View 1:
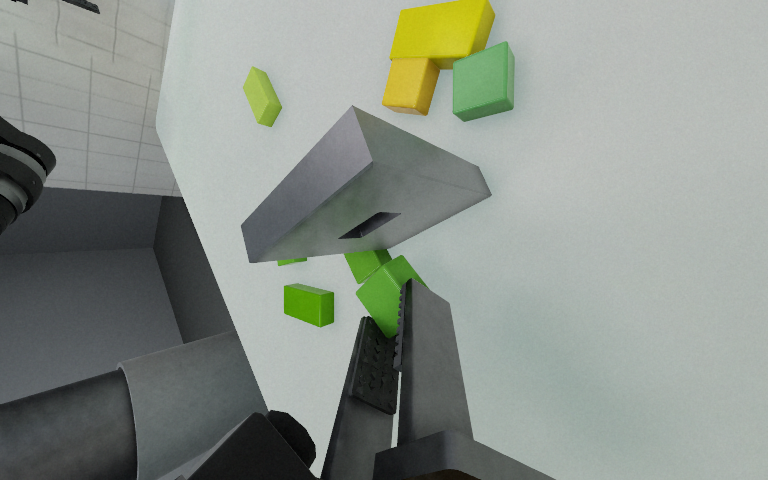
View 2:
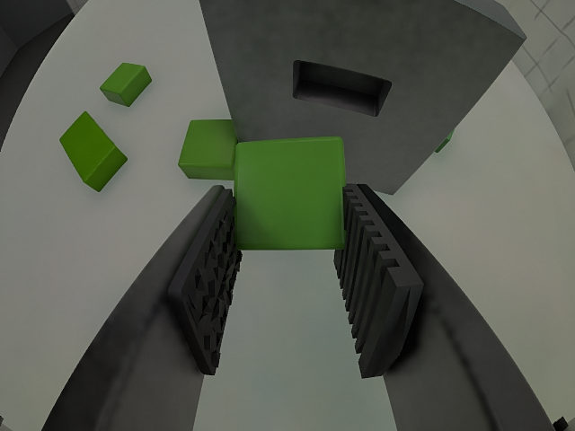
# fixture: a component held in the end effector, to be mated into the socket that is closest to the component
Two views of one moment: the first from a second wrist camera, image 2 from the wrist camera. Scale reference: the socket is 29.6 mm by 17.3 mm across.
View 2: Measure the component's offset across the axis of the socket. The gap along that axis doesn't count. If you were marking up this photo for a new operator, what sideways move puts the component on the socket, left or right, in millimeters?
Right, 9.7 mm
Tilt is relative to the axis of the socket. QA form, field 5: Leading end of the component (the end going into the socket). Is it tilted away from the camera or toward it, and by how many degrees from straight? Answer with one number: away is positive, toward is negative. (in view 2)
-10°
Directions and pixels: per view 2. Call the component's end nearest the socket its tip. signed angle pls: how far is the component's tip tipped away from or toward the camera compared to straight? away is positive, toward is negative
-10°
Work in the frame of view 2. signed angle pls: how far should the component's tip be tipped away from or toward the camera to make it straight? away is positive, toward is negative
+10°
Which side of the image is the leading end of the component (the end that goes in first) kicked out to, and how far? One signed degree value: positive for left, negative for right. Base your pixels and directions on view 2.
15°
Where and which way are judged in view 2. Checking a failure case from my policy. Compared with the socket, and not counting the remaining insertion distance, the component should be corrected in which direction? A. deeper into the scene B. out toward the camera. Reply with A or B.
B
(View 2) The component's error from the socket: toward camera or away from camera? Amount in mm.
Away from camera, 6.9 mm.
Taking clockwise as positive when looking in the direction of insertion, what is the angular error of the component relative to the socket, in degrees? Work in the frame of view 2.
-7°
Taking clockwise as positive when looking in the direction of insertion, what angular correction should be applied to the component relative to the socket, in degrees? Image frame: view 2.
7°
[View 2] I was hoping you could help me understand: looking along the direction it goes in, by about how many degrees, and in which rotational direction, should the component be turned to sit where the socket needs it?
7° clockwise
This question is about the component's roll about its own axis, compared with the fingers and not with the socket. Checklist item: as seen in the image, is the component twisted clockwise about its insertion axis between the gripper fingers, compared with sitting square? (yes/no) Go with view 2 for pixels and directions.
No
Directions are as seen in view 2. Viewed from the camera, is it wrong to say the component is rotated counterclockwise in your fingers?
No
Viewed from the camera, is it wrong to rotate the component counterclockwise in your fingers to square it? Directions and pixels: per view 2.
Yes
